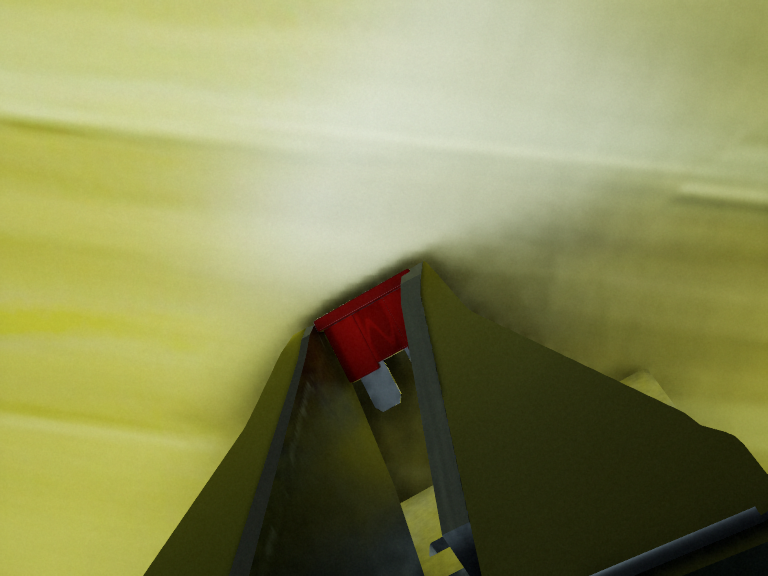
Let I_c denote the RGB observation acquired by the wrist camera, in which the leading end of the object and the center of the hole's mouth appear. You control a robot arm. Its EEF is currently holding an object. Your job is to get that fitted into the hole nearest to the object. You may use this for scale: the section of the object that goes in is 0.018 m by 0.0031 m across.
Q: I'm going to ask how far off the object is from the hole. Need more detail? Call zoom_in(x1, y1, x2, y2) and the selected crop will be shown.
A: zoom_in(280, 196, 660, 576)
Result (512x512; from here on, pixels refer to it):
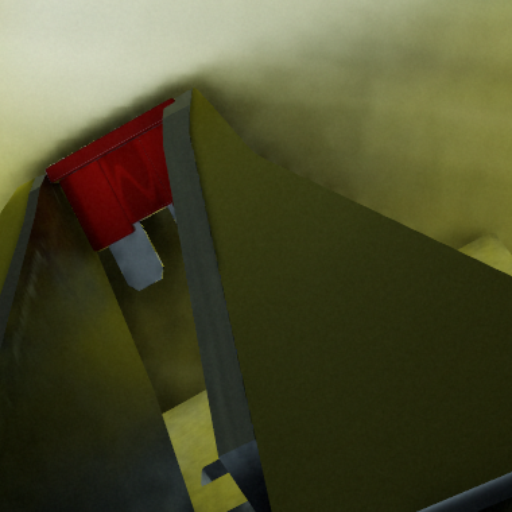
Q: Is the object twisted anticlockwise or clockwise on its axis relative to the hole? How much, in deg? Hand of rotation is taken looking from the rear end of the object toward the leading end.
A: 1 degree anticlockwise
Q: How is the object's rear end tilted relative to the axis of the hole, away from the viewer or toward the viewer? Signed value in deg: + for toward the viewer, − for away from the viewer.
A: -18
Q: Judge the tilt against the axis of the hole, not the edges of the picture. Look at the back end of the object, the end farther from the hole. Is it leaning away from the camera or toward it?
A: Away
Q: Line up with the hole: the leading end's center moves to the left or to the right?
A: Left
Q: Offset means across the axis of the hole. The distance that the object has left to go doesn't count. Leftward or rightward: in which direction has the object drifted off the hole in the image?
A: Rightward
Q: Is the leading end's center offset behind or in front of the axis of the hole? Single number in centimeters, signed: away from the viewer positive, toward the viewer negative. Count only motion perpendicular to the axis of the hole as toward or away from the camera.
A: 0.51
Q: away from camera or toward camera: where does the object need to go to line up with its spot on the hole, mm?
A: toward camera, 5.1 mm
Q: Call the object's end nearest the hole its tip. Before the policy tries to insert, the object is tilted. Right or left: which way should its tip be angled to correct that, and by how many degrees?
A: Right, 8 degrees
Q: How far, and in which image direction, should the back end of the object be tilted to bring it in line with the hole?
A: 8° to the left
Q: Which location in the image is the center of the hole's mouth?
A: (264, 443)
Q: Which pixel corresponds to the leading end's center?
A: (182, 268)
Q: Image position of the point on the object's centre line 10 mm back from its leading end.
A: (145, 198)
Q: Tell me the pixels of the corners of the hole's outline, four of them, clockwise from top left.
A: (201, 468), (328, 400), (331, 417), (201, 487)
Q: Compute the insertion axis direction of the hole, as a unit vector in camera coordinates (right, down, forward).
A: [0.56, 0.81, 0.17]
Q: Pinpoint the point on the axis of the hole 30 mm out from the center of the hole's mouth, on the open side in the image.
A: (131, 255)
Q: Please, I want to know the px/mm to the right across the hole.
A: 8.0
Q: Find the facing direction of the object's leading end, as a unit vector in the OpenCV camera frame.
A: [0.46, 0.88, -0.14]
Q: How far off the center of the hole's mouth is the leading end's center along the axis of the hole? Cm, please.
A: 2.33 cm
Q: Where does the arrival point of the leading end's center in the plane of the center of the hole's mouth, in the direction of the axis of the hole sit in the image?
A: (279, 408)
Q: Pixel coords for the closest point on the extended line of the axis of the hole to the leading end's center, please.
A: (162, 299)
